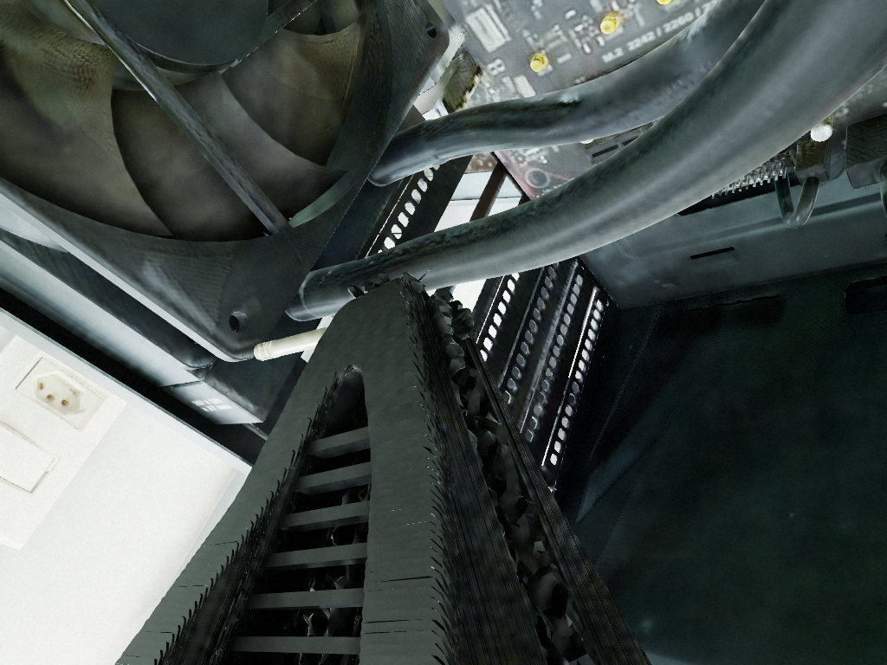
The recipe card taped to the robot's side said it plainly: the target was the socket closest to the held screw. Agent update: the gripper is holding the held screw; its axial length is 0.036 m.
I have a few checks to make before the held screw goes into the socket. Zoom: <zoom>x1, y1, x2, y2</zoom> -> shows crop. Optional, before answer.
<zoom>210, 280, 350, 420</zoom>
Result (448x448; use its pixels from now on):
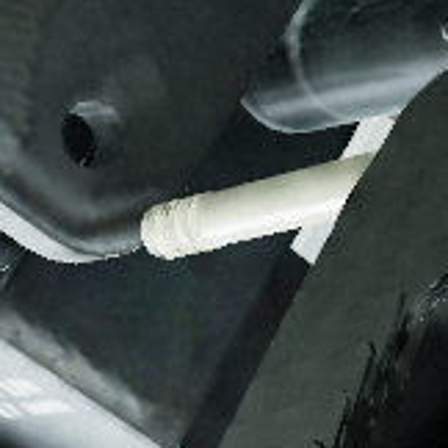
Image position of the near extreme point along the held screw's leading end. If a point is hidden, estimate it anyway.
(137, 239)
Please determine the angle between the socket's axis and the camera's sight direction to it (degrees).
28
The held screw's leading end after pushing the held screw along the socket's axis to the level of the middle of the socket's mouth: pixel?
(150, 235)
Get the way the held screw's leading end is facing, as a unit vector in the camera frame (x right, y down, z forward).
[-0.71, 0.15, 0.69]
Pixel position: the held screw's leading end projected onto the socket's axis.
(105, 131)
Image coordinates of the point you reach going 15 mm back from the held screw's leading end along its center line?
(293, 200)
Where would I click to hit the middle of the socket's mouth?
(94, 134)
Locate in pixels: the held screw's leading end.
(162, 232)
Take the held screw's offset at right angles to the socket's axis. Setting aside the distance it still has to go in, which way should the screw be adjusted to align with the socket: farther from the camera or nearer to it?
Nearer
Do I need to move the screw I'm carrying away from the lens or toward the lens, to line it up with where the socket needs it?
I need to move it toward the lens.
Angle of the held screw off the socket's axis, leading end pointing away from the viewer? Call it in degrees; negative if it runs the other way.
-1
